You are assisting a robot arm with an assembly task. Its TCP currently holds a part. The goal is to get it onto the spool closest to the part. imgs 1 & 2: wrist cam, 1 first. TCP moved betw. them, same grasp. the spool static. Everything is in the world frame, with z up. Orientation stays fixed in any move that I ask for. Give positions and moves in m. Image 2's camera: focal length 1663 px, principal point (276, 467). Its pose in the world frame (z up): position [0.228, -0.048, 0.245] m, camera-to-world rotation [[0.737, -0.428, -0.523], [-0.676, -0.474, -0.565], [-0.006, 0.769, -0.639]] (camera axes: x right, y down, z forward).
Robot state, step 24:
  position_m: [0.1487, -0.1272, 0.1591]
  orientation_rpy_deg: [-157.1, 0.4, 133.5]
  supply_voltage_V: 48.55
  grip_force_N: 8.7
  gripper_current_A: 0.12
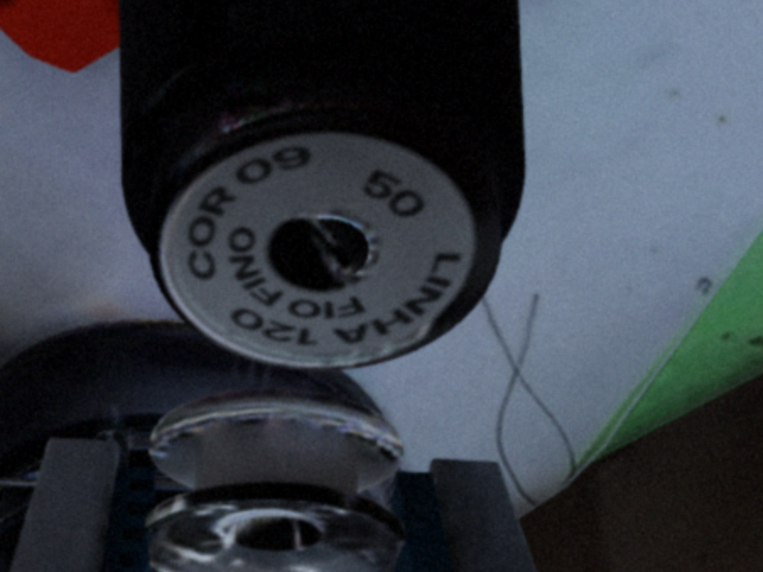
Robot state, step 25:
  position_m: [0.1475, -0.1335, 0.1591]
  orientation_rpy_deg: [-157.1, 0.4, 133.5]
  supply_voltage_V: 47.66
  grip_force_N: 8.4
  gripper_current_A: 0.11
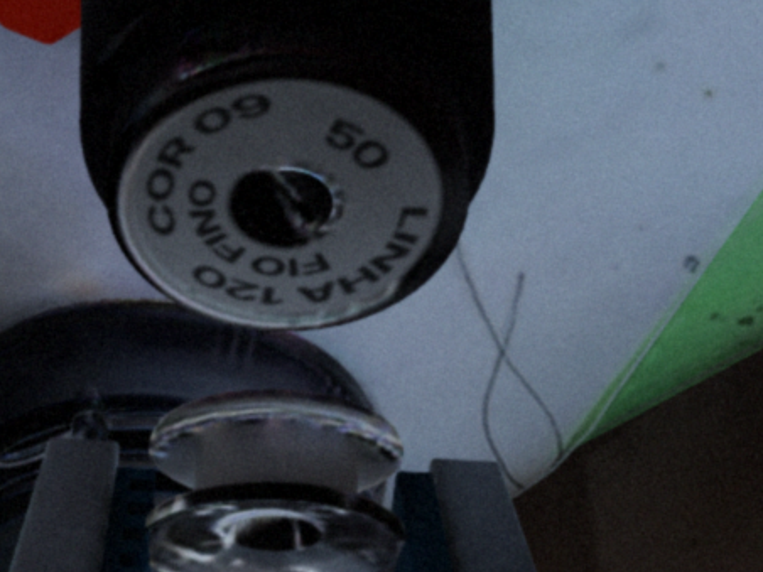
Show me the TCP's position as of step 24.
[0.1487, -0.1272, 0.1591]
